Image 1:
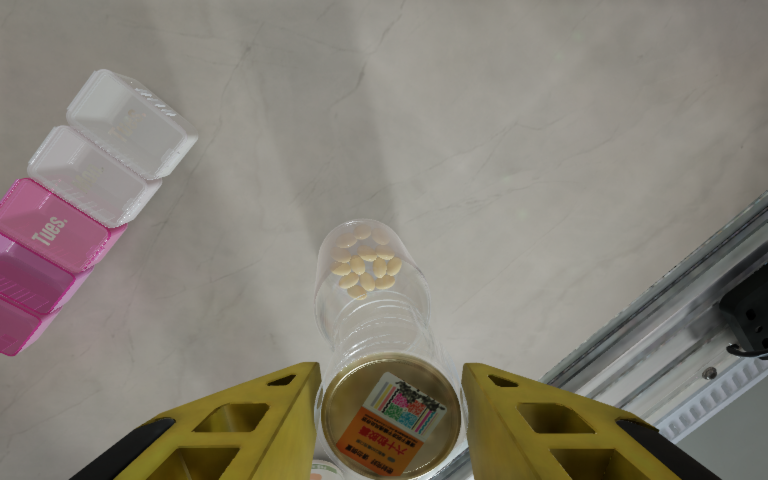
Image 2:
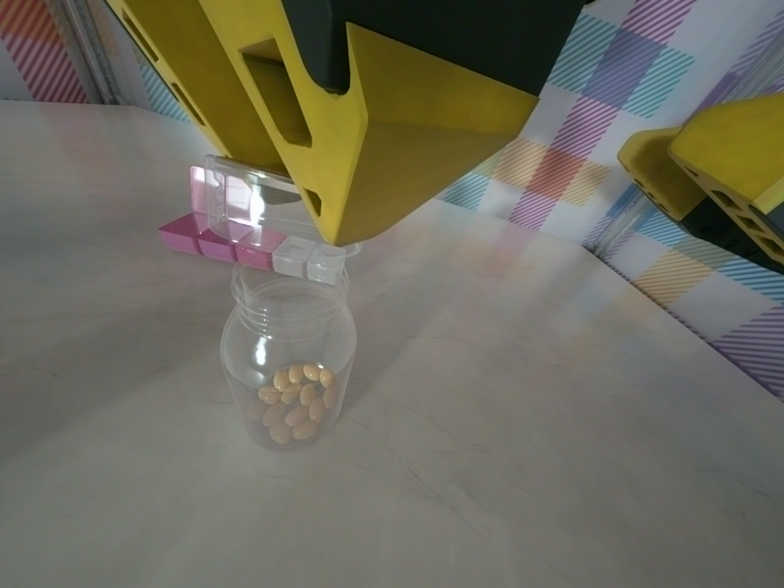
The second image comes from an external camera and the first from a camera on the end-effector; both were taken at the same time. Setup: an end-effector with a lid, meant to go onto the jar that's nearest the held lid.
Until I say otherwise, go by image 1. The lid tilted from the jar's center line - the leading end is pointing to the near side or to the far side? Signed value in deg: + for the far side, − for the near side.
12.1

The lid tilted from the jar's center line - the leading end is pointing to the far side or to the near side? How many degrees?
Far side, 12.1°
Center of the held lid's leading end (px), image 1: (391, 385)
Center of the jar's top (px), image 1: (385, 357)
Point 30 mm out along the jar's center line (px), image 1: (405, 437)
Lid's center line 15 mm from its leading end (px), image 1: (390, 419)
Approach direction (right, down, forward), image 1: [-0.15, -0.30, 0.94]
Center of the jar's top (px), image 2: (295, 269)
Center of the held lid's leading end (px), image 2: (294, 234)
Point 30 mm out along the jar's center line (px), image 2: (294, 167)
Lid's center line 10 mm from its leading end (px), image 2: (297, 197)
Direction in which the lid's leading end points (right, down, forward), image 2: [-0.25, 0.88, 0.39]
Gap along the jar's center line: 12 mm
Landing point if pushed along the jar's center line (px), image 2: (294, 269)
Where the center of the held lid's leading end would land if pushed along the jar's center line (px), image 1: (384, 358)
